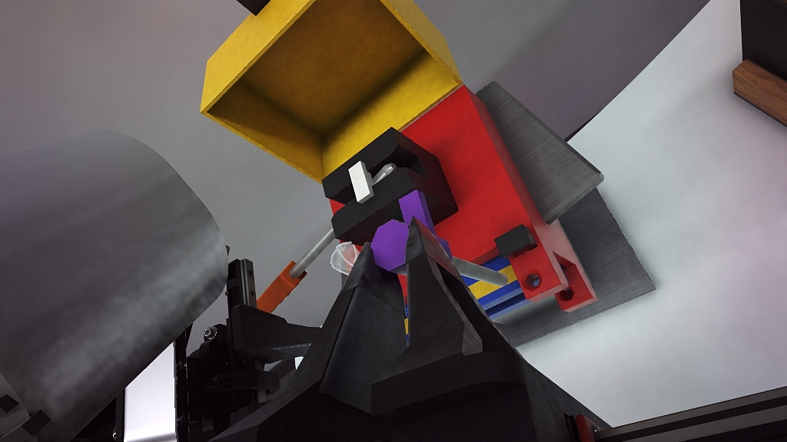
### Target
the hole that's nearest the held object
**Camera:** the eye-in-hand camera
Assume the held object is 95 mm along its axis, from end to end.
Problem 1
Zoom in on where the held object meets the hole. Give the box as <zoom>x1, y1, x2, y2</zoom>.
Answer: <zoom>460, 250, 570, 360</zoom>
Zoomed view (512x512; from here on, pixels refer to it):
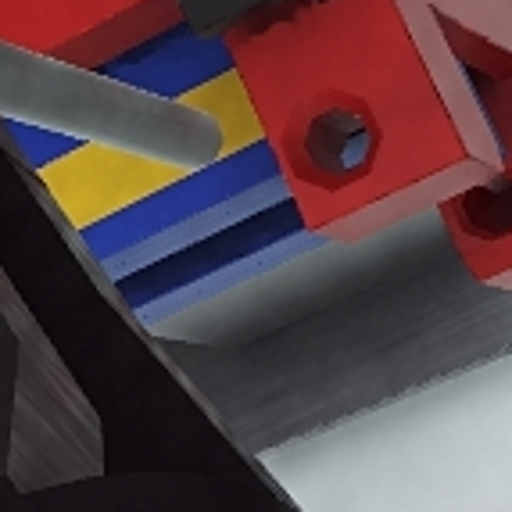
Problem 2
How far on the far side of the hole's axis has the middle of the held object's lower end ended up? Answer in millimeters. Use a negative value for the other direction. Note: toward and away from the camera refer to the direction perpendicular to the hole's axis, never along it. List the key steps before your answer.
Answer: Leading end at [213, 145], hole at [330, 138]
Gap along the axis ≈ 33.3 mm
Pushed straight in, it lands at [332, 186]
Its miss has a component of 17.8 px closer to the camera
Scale that way ≈ 8.42 px/mm
Offset = 17.8 / 8.42 = 2.1 mm
Final answer: -2.1
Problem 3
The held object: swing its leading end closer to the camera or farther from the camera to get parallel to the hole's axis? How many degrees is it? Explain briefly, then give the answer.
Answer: If it were straight, the held object would be seen about 25° from end-on
It's seen about 23° from end-on
Its tail end leans 25 - 23 = 2° closer to the camera, so its leading end points farther from the camera
Final answer: Closer, 2°
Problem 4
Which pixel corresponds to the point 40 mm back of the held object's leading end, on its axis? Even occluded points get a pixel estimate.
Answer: [37, 89]
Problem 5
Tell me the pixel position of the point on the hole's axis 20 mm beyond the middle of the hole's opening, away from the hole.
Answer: [262, 112]
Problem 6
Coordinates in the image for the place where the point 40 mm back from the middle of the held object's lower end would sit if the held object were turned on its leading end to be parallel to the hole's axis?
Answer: [28, 81]
